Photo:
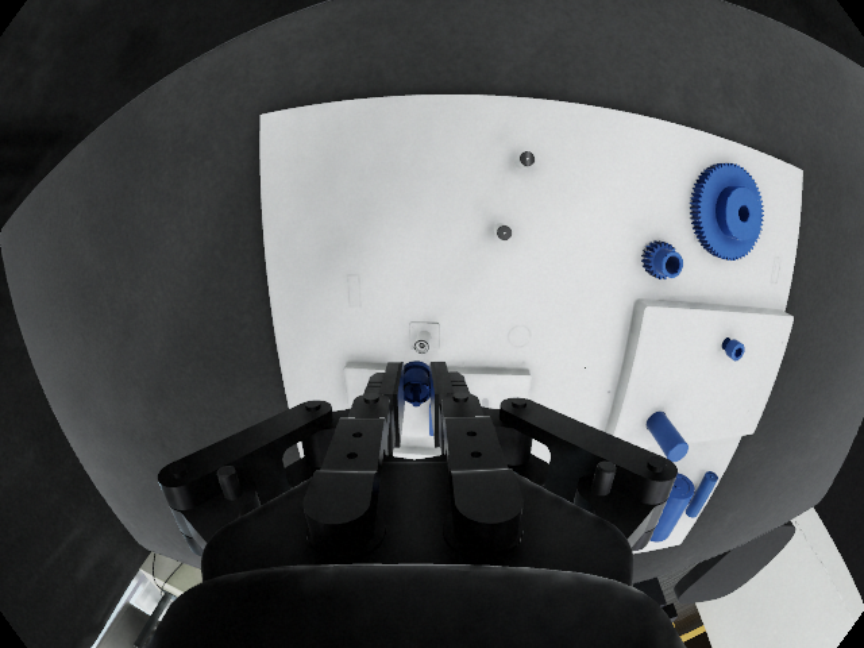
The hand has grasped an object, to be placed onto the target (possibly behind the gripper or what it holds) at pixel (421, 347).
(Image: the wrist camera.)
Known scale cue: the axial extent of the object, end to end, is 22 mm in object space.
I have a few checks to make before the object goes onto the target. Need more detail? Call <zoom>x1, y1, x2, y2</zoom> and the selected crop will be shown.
<zoom>350, 290, 490, 430</zoom>
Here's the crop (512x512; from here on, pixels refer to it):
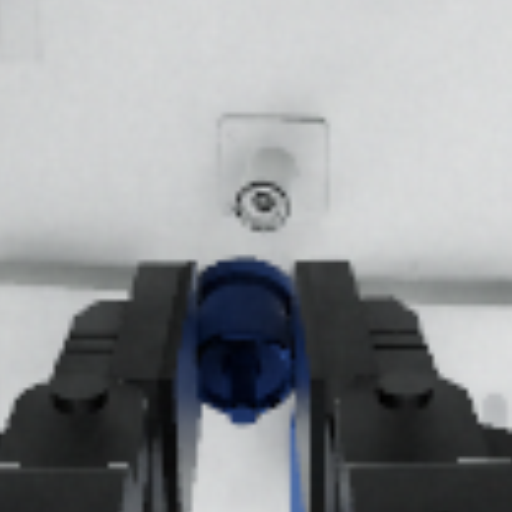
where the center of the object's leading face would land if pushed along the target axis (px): (272, 191)
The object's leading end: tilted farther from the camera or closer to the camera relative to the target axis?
closer
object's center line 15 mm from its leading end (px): (242, 376)
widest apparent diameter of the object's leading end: 113 px
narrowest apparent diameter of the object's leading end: 91 px
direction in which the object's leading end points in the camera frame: [-0.03, -0.47, 0.88]
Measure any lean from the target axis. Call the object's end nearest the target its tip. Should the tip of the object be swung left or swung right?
It should be swung right.
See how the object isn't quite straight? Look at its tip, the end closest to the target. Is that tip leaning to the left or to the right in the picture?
Left
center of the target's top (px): (261, 208)
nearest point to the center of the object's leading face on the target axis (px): (230, 320)
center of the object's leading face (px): (242, 301)
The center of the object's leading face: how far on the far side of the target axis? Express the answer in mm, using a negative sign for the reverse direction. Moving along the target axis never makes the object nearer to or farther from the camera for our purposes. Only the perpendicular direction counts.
-3.2
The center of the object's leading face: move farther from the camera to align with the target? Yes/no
yes
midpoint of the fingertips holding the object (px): (246, 359)
